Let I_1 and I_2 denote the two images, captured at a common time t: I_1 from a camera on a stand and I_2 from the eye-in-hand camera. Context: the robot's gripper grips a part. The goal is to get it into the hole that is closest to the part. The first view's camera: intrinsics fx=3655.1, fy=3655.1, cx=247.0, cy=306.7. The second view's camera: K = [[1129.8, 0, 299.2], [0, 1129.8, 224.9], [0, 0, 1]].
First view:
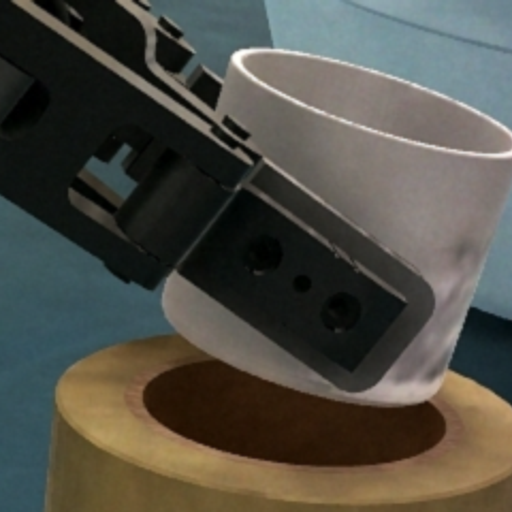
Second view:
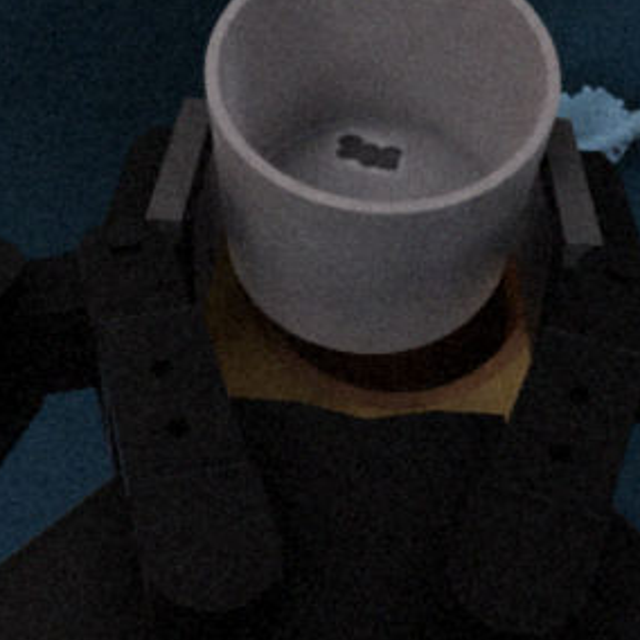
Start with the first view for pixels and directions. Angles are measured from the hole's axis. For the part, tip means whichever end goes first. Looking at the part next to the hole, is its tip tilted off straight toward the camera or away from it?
Its tip is tilted off toward the camera.
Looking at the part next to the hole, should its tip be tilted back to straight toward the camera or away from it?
Its tip should be tilted back away from the camera.
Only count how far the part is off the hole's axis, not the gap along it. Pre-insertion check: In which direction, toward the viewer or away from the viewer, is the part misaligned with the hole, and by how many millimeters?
Away from the viewer, 5.3 mm
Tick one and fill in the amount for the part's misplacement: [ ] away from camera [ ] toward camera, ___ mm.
Away from camera, 5.3 mm
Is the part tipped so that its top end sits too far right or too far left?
right
